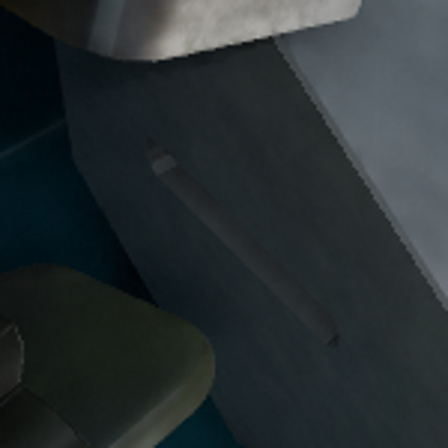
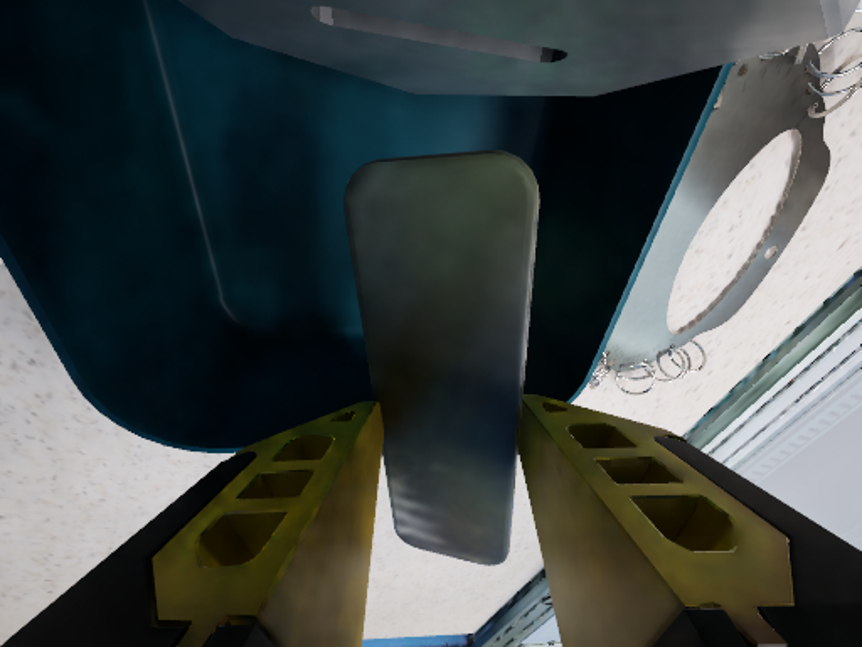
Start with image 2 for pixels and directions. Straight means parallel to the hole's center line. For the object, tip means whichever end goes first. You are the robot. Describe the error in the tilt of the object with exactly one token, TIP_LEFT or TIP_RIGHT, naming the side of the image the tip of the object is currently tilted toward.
TIP_LEFT

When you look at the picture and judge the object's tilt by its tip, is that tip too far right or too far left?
The tip is too far left.

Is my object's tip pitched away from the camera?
Yes.

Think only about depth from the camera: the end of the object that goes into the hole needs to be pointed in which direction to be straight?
Toward the camera

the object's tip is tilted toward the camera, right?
no
